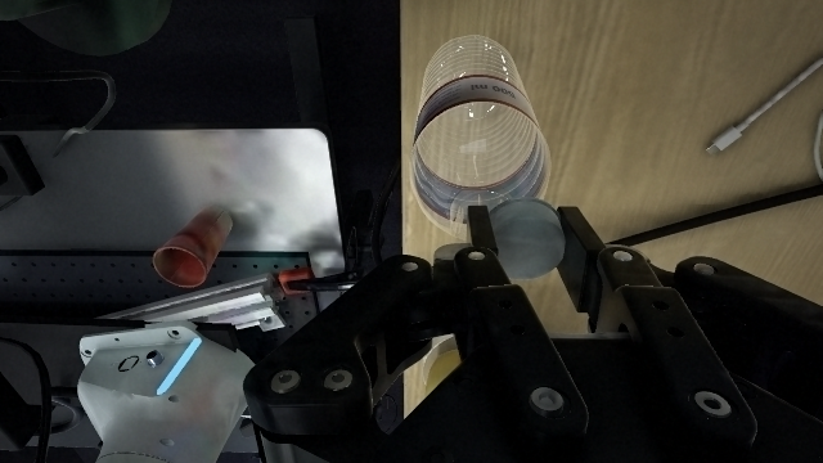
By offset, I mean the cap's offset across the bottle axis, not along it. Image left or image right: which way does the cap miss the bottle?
Image right
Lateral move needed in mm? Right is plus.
-13.0 mm
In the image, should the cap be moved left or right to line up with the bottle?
Left
